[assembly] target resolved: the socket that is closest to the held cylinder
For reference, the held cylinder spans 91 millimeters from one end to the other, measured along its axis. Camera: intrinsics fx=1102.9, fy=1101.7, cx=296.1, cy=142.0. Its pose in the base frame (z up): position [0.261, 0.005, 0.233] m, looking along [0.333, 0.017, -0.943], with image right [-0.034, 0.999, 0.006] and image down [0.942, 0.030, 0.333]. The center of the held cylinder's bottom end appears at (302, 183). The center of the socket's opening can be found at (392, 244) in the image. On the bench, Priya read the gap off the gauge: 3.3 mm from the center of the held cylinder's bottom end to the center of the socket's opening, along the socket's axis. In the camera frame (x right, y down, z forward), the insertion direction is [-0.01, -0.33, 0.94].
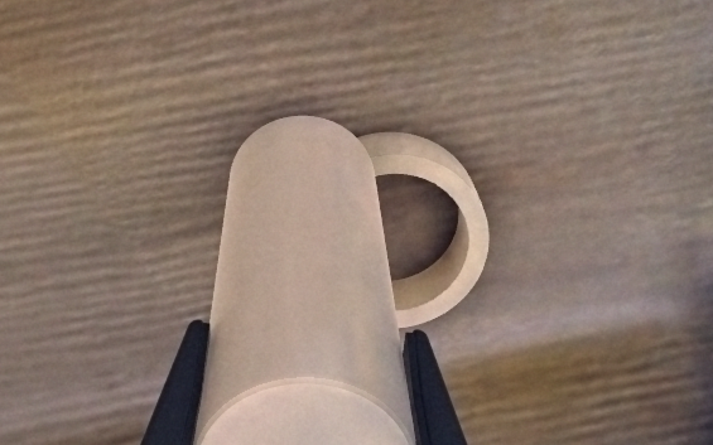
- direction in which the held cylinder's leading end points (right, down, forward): [0.00, -0.39, 0.92]
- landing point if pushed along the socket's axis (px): (302, 177)
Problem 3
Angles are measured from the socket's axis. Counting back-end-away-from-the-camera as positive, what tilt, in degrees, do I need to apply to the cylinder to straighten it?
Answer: -3 degrees
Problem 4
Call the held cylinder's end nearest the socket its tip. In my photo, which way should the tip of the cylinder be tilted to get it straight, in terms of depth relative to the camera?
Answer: Away from the camera
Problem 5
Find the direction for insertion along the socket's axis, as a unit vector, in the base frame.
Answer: [0.00, 0.00, -1.00]
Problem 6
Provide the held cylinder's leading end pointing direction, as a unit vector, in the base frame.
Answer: [-0.06, 0.00, -1.00]
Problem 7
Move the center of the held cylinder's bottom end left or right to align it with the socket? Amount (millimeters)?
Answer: right, 17 mm
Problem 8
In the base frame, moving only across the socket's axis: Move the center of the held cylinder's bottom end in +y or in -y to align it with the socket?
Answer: +y
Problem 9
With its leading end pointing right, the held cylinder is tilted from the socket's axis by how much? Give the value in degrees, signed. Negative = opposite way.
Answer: 1
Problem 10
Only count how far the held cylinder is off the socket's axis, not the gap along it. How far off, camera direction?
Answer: 18 mm too close to the camera.
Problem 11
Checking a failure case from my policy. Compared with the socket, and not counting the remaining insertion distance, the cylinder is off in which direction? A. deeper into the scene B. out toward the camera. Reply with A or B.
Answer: B
